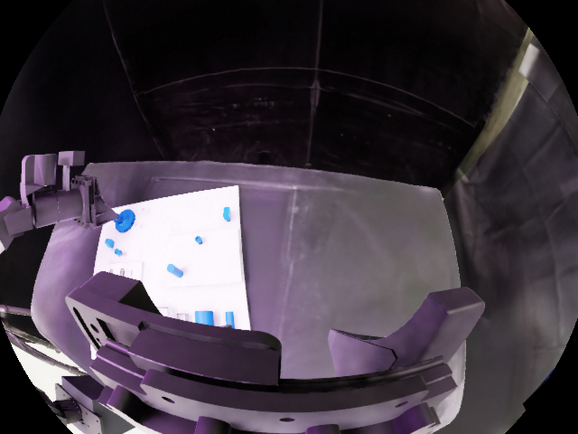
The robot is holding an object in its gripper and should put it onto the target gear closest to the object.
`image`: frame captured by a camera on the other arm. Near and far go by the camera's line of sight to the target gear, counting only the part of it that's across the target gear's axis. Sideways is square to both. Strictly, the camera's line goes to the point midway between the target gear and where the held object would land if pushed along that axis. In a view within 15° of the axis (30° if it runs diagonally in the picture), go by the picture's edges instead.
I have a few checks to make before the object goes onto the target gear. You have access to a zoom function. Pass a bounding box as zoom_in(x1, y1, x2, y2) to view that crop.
zoom_in(80, 170, 180, 270)
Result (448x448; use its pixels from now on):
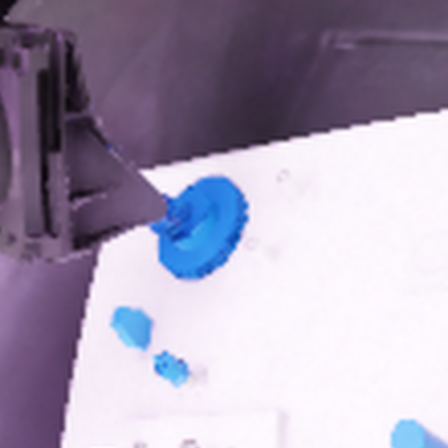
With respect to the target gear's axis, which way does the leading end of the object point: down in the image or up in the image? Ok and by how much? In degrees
Unclear from this view: probably between 34 degrees up and 3 degrees up. A closer look or another angle would help.
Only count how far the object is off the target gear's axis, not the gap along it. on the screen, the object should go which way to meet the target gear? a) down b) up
b
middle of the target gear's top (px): [185, 212]
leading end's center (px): [172, 219]
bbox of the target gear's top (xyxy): [163, 185, 208, 240]
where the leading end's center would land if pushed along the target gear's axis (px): [179, 225]
